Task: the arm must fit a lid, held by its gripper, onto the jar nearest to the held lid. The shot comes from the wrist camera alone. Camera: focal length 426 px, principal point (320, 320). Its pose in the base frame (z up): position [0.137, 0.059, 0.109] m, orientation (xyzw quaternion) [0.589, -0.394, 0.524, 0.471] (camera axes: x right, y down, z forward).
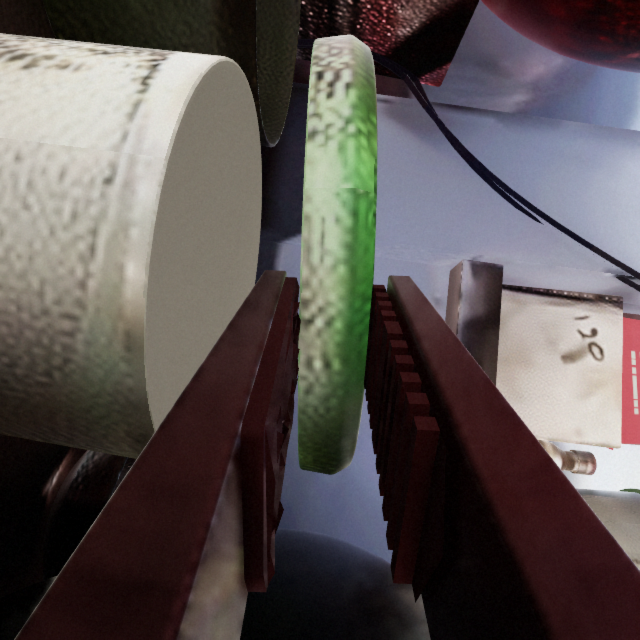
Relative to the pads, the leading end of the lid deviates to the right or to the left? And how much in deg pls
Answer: Left, 90°
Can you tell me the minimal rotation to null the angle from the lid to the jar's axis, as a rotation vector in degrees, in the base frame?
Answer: [1, -6, 0]
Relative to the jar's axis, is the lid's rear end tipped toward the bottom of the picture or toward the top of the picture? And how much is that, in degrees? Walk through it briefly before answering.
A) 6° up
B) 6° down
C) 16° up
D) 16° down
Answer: Leading end at (309, 267)
10 mm back along its center line: (341, 268)
If it were straight, that would be at (341, 271)
The difference has a component of 3.3 px toward the top of the picture
At about 3.23 px/mm, that's 3.3 / 3.23 = 1.0 mm
Its rear end leans asin(1.0 / 10) = 6° that way, so its leading end points toward the bottom of the picture
Answer: A
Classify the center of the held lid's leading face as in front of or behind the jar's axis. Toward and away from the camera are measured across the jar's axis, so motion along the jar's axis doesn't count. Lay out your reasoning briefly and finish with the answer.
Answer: Leading end at (309, 267), jar at (225, 272)
Gap along the axis ≈ 24.6 mm
Pushed straight on, it lands at (231, 256)
Its miss has a component of 3.7 px away from the viewer
Scale that way ≈ 0.77 px/mm
Offset = 3.7 / 0.77 = 4.8 mm
Answer: Behind
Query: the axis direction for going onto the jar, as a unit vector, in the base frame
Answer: [0.00, 0.00, -1.00]
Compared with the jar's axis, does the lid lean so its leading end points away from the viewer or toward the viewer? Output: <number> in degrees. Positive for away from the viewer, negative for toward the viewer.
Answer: -1
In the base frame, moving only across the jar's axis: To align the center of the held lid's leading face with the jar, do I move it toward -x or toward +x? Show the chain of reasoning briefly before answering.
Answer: Move toward the bottom of the picture ≈ 5.2 mm, along [-0.94, -0.34, 0.00]
Move away from the viewer ≈ -4.8 mm, along [0.34, -0.94, 0.00]
x: 5.2 × -0.94 + -4.8 × 0.34 = -6.5 mm
Answer: -x
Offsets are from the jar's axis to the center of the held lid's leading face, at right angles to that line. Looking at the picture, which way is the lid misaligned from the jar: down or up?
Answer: Up
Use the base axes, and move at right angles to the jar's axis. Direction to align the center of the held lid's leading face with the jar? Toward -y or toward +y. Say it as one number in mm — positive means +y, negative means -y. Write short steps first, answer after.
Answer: Move toward the bottom of the picture ≈ 5.2 mm, along [-0.94, -0.34, 0.00]
Move away from the viewer ≈ -4.8 mm, along [0.34, -0.94, 0.00]
y: 5.2 × -0.34 + -4.8 × -0.94 = 2.7 mm
Answer: 2.7
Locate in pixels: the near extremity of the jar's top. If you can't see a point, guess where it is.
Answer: (146, 268)
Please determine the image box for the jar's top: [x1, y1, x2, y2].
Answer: [143, 57, 262, 466]
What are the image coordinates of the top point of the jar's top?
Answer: (248, 78)
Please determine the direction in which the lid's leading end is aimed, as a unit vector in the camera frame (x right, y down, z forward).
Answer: [-1.00, -0.04, 0.00]
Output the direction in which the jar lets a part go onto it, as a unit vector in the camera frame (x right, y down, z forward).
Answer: [-0.99, -0.14, 0.01]
